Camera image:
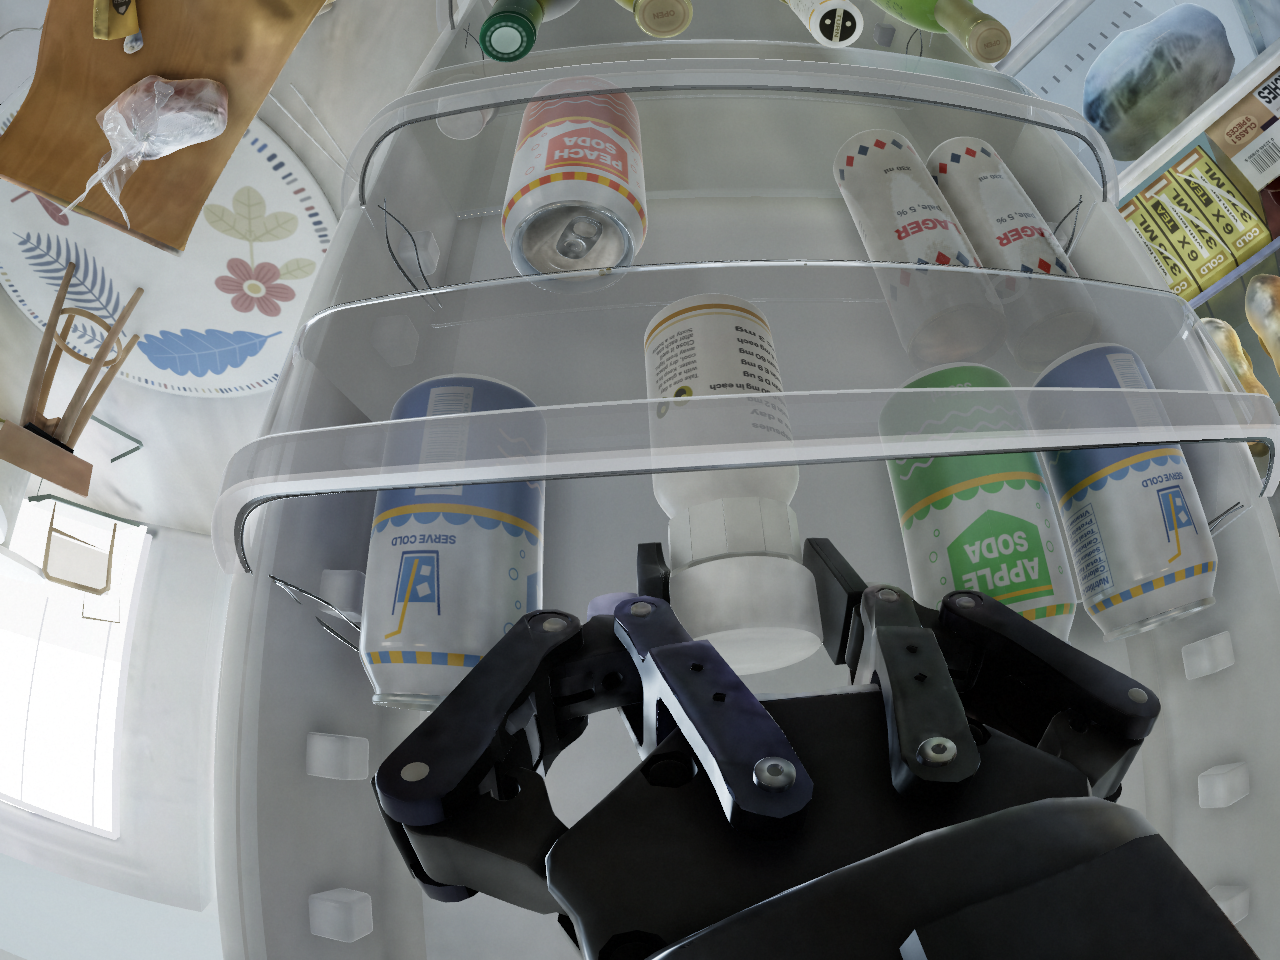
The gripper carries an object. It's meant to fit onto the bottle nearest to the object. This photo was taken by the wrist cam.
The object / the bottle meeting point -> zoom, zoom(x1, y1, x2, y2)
zoom(640, 470, 880, 710)
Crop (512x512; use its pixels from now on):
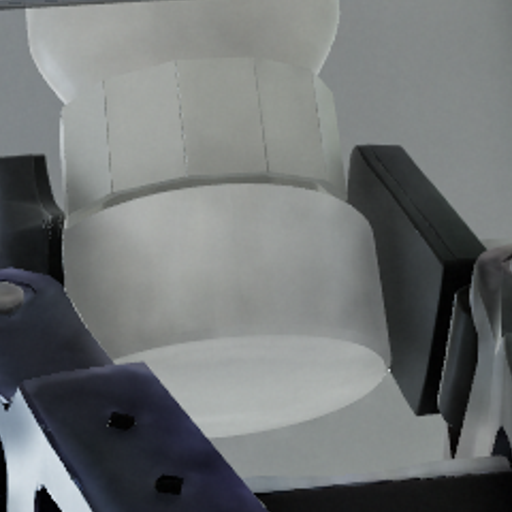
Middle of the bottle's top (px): (205, 219)
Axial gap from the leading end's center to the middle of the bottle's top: 6 mm
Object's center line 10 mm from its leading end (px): (213, 330)
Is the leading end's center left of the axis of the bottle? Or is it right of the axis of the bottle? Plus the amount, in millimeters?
0 mm
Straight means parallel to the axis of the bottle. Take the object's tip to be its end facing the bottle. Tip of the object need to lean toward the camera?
Yes
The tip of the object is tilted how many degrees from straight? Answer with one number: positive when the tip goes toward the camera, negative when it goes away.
-10°
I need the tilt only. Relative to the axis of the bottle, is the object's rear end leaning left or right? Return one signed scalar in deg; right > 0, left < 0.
+1
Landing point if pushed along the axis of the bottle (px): (202, 218)
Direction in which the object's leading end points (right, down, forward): [-0.02, -0.82, 0.57]
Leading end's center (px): (206, 259)
